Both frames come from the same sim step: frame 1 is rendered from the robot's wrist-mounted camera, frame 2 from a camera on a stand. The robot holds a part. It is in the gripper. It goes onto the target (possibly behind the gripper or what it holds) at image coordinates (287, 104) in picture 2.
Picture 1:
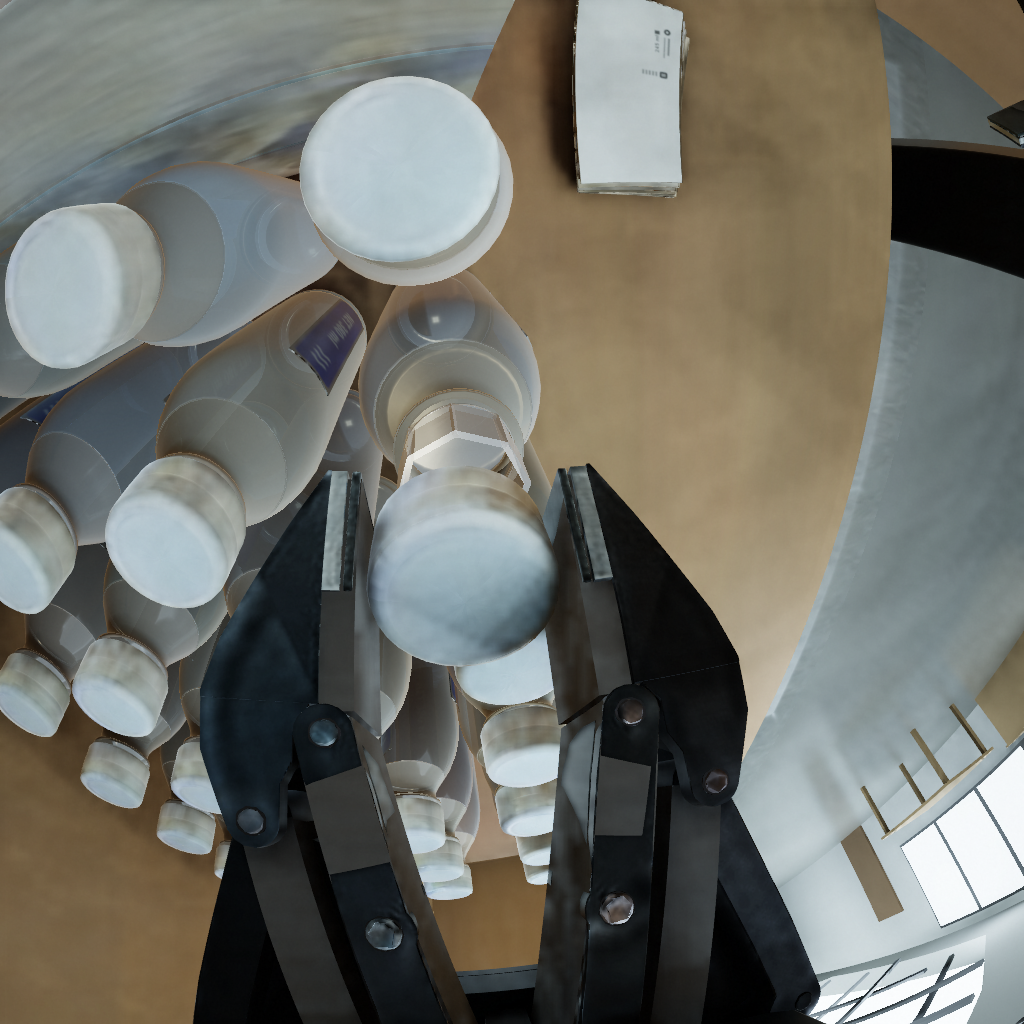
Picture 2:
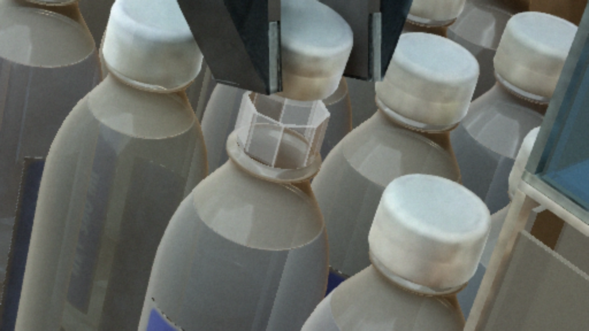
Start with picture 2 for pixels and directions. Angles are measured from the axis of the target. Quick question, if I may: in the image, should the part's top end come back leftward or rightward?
It should come back 4° leftward.
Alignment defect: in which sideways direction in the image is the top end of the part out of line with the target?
Right
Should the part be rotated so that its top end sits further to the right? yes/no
no
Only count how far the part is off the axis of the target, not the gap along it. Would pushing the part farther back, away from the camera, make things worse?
Yes
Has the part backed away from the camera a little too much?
Yes
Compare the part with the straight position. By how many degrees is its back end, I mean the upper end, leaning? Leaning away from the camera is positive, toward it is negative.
-3°
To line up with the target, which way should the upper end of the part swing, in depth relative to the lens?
Away from the lens
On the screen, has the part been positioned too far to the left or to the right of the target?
It has been positioned too far to the left.
